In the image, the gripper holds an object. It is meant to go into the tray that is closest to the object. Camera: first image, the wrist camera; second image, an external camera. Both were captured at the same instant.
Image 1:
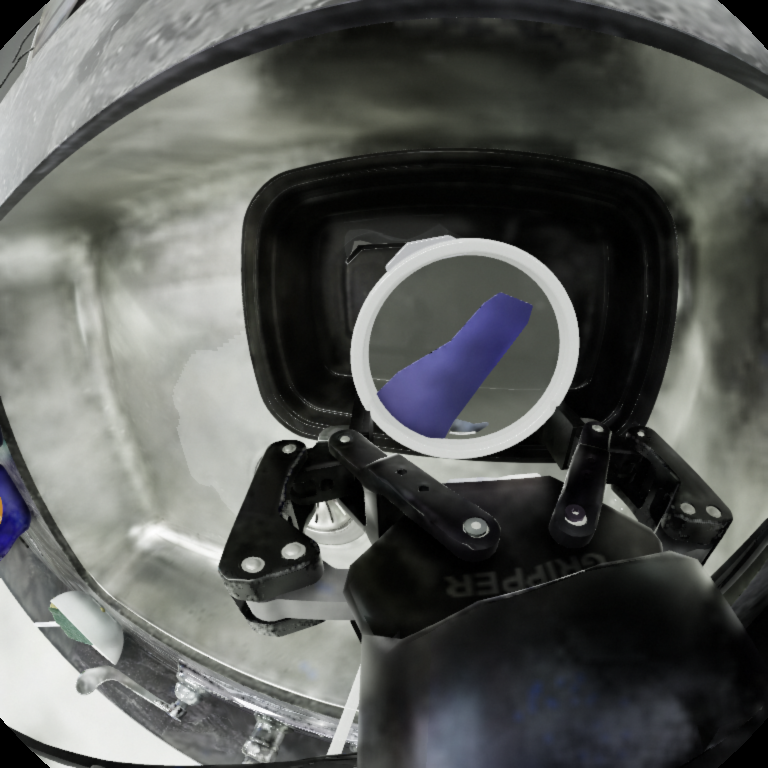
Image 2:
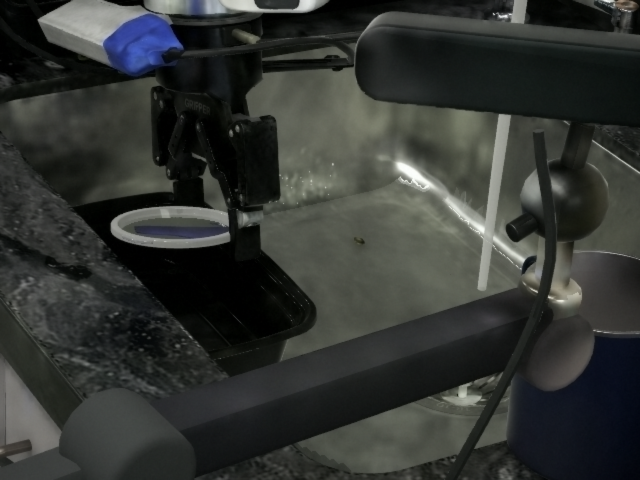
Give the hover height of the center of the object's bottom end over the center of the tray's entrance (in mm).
24.0

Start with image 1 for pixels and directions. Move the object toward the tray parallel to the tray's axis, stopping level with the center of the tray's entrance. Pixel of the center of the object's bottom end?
(464, 344)

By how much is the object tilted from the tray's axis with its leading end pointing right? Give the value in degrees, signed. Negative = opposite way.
-12.3

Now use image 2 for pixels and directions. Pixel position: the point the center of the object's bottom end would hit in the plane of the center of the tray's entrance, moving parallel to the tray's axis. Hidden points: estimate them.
(178, 262)

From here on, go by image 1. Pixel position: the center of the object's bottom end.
(464, 359)

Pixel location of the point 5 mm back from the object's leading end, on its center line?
(466, 364)

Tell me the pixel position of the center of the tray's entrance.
(455, 315)

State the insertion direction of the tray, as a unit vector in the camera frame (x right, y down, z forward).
[0.23, -0.36, 0.90]

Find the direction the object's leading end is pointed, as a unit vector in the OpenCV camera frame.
[0.02, -0.43, 0.90]

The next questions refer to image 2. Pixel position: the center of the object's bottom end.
(180, 232)

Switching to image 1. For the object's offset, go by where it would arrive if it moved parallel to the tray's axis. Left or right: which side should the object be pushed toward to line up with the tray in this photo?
left

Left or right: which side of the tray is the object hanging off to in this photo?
right

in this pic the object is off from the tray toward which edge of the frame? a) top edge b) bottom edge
b

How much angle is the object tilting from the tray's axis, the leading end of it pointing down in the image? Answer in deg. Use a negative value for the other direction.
-4.1

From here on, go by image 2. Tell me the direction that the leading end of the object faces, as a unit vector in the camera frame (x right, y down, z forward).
[-0.02, 0.96, 0.27]

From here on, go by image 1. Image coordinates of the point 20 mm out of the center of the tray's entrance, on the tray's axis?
(453, 323)

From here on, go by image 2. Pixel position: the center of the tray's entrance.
(164, 269)

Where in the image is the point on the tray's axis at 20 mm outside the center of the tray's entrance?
(165, 244)

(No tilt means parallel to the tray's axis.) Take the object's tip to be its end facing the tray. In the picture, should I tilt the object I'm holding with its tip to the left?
Yes

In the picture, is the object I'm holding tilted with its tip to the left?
No
